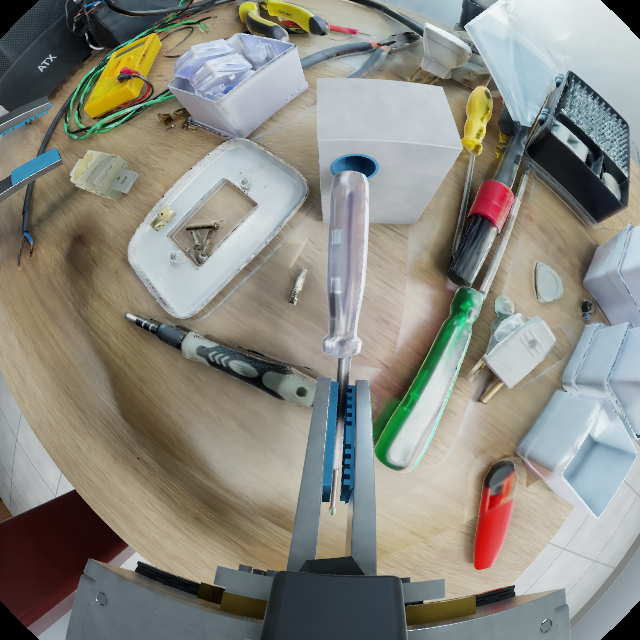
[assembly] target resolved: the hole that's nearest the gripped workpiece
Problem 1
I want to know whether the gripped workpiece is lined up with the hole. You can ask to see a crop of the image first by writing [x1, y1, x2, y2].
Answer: [210, 110, 410, 310]
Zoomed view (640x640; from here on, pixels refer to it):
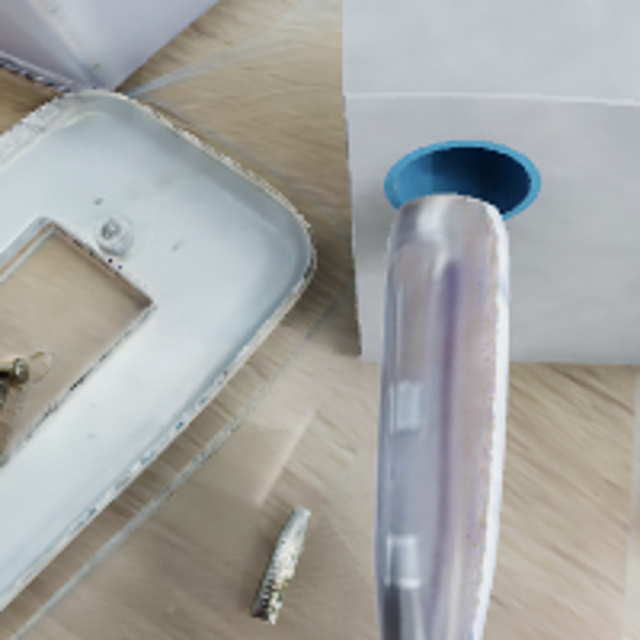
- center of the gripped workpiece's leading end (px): [449, 207]
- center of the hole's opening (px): [463, 186]
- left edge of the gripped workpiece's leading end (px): [397, 206]
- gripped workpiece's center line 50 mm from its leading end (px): [435, 555]
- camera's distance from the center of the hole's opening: 14.0 cm
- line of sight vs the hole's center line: 54.8°
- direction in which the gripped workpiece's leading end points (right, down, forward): [0.05, -0.99, -0.09]
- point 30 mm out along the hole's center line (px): [475, 372]
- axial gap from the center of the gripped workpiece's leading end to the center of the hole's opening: 3.6 mm
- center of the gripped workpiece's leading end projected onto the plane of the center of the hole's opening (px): [448, 187]

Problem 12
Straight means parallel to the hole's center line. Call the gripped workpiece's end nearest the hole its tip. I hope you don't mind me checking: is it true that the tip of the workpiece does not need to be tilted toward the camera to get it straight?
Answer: Yes

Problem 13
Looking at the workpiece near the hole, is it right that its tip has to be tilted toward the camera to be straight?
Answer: No

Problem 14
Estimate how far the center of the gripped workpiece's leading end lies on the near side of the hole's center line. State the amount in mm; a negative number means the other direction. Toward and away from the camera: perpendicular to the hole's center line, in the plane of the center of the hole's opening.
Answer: 0.0

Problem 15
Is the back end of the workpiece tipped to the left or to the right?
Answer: left
